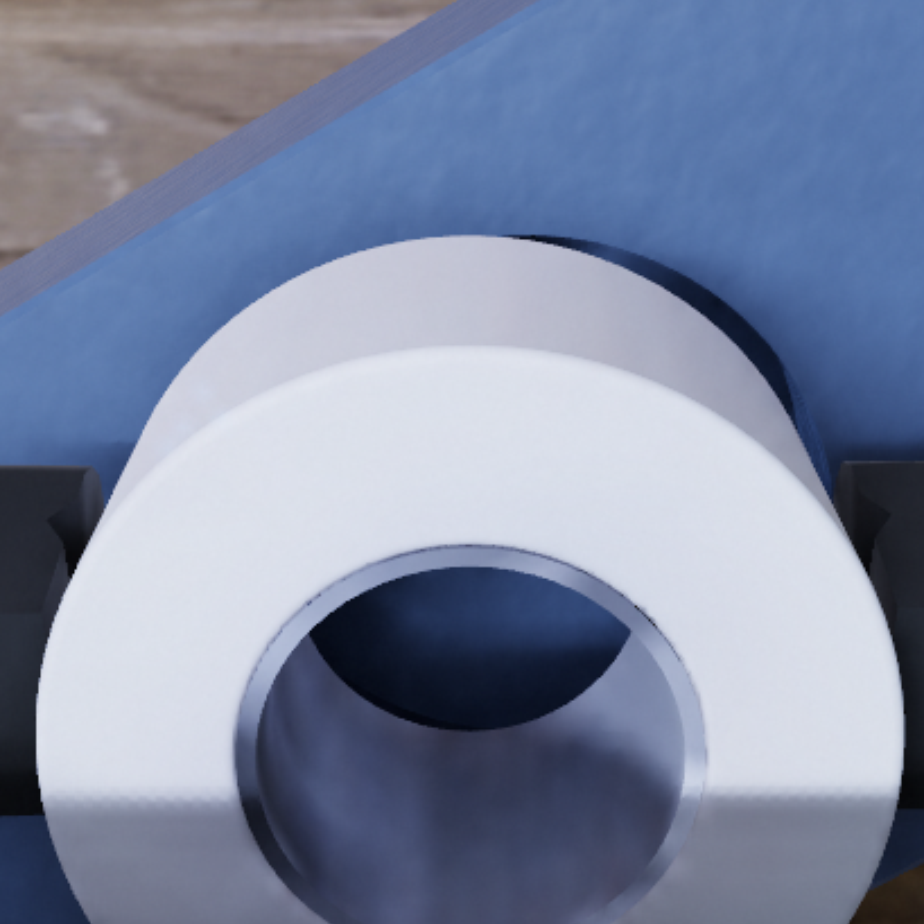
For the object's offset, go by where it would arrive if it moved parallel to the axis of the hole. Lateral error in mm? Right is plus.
-4.6 mm
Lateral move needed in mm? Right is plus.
4.6 mm
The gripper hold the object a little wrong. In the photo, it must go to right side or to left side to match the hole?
Right side
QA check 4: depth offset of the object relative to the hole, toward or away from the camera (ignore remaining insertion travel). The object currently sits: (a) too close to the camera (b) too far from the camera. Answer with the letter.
a
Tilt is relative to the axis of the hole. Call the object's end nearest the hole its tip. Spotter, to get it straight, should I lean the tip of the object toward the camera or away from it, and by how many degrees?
Away from the camera, 1.6°
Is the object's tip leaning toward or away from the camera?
It's leaning toward the camera.
